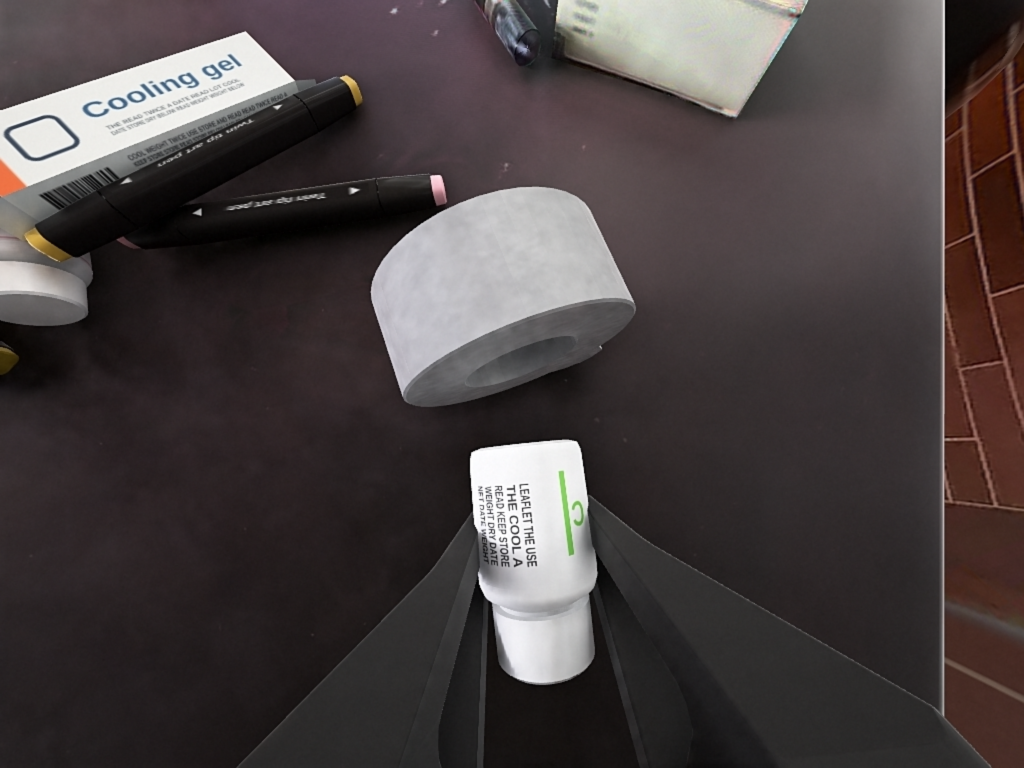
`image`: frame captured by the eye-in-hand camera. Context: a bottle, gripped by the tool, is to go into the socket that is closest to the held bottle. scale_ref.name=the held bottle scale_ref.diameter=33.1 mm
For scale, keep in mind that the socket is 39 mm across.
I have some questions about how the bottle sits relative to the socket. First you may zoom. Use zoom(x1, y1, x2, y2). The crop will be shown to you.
zoom(270, 200, 750, 680)
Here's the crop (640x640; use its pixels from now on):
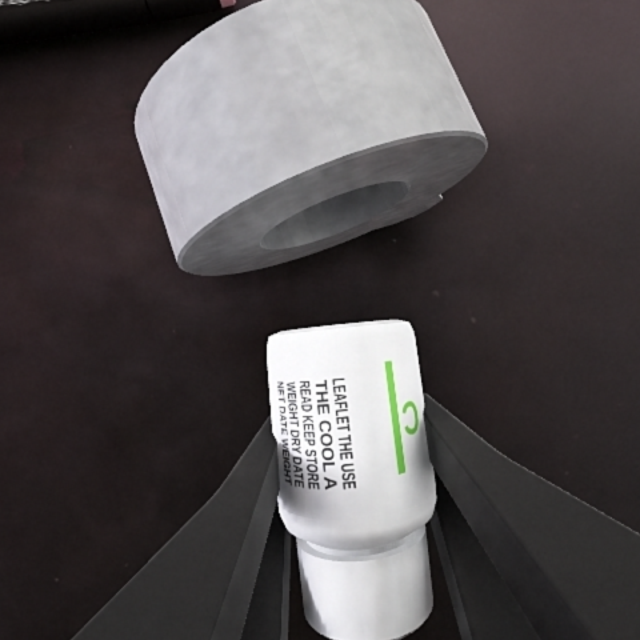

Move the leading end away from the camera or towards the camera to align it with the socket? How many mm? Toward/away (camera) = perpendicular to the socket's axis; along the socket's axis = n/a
4.6 mm away

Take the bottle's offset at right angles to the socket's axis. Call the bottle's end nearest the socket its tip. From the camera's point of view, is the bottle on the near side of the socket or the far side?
The near side.

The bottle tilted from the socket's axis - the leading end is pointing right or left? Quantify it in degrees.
14.9 degrees right

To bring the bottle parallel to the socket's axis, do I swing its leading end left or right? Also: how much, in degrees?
14.9 degrees left

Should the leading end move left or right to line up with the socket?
Right

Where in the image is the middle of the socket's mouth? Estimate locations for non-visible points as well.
[335, 218]

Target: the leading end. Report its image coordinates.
[338, 326]

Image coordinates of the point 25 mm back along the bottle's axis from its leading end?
[351, 443]

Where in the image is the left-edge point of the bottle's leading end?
[269, 333]

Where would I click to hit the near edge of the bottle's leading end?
[335, 324]

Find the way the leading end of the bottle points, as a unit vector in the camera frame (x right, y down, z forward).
[-0.10, -0.97, 0.20]

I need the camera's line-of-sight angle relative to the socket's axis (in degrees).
77.4

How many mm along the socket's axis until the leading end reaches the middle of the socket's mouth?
24.5 mm

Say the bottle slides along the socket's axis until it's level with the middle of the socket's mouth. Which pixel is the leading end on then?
[301, 227]
